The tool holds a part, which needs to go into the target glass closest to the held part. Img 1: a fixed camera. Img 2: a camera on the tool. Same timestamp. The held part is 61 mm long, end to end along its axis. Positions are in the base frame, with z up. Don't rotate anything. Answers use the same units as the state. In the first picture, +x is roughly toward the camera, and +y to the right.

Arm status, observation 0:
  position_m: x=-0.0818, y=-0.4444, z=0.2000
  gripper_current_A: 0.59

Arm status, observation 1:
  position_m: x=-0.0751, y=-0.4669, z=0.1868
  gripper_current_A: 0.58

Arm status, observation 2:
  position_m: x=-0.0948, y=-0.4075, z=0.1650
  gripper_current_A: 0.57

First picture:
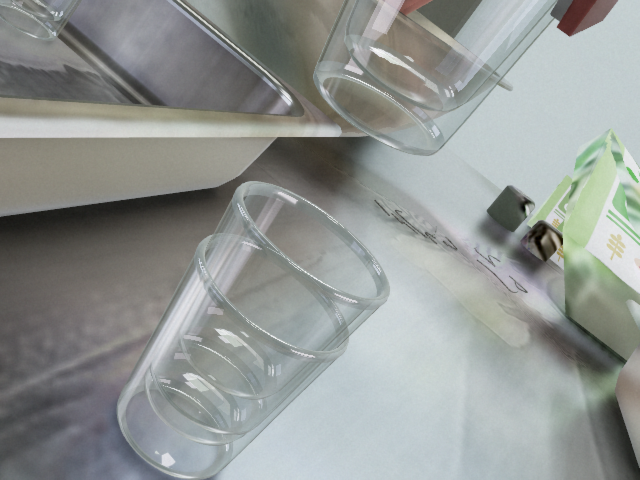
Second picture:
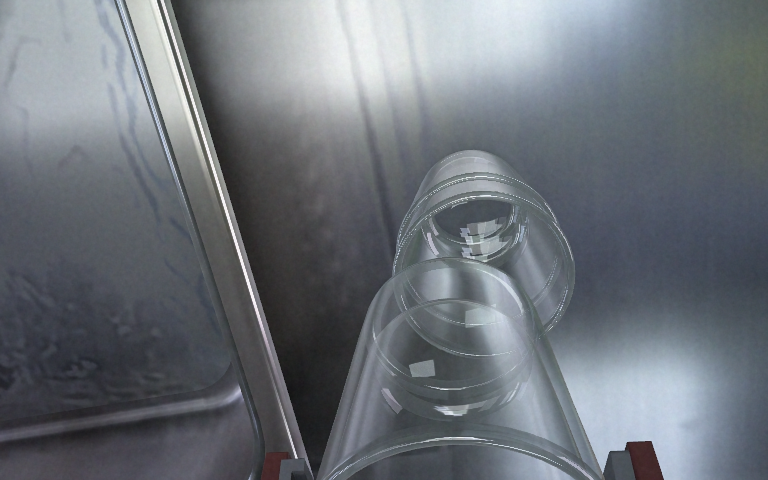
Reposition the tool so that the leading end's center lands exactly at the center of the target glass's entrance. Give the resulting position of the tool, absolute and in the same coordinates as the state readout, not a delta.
x=-0.0868, y=-0.4005, z=0.1286
